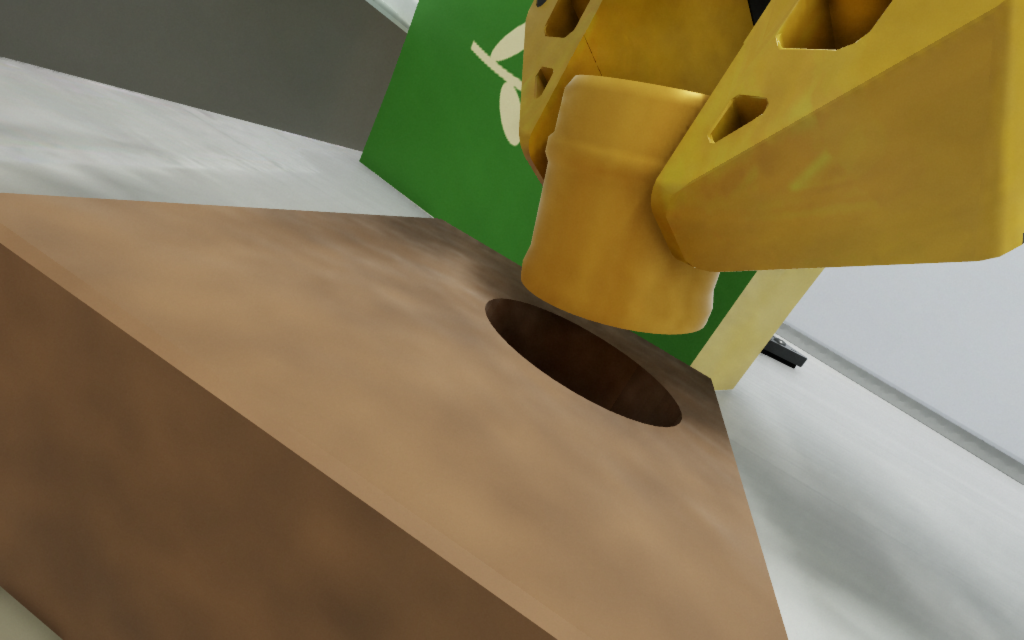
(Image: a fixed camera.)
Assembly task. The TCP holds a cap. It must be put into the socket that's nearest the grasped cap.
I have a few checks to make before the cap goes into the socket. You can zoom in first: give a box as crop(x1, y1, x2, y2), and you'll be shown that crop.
crop(420, 20, 960, 560)
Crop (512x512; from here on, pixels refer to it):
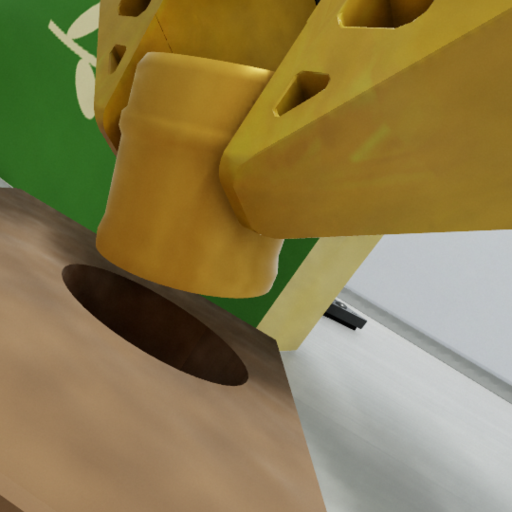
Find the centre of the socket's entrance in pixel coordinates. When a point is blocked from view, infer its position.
[155, 318]
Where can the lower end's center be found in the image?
[182, 260]
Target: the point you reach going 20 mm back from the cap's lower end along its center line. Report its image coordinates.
[211, 154]
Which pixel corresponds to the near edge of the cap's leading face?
[169, 287]
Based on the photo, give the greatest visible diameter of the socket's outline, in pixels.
215
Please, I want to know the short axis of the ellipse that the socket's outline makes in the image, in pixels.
57
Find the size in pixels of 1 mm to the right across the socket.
5.7
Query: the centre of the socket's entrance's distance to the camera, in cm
9.2 cm
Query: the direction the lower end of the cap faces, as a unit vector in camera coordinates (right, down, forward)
[-0.19, 0.91, 0.36]
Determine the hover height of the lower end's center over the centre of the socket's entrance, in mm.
10.0
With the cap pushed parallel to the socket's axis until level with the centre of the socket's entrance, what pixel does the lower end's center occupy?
[155, 304]
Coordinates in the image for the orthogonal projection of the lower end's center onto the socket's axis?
[184, 270]
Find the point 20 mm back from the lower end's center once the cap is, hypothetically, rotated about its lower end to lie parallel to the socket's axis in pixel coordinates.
[239, 165]
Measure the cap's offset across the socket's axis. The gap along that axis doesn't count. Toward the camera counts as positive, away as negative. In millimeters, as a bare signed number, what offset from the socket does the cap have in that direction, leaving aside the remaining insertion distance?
-9.4
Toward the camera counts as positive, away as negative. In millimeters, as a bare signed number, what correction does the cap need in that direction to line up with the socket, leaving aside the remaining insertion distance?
9.4
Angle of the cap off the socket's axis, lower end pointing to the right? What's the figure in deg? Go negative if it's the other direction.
+15
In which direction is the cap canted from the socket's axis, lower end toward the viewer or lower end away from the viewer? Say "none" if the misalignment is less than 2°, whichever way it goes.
Away
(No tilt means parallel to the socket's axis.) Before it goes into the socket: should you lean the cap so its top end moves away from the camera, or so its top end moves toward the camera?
away
